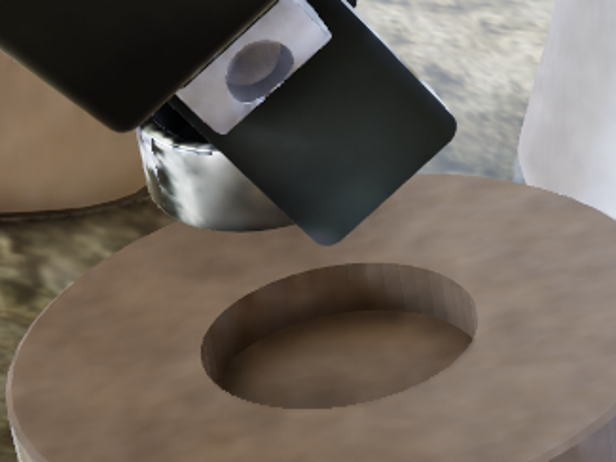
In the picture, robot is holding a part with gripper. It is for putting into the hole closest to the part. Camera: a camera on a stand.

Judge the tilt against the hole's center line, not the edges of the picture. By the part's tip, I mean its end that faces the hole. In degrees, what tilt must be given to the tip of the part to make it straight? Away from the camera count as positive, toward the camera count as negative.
-6°

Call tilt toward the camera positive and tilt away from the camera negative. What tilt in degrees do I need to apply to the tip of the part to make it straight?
+6°

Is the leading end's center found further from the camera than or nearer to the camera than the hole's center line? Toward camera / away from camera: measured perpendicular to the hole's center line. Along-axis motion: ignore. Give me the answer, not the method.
Further
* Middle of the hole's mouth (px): (339, 333)
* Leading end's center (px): (263, 166)
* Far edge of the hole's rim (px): (326, 266)
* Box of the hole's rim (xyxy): [200, 262, 478, 409]
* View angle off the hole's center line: 60°
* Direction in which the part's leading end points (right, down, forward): [0.10, 0.79, 0.60]
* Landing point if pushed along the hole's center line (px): (284, 279)
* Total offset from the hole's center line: 16 mm
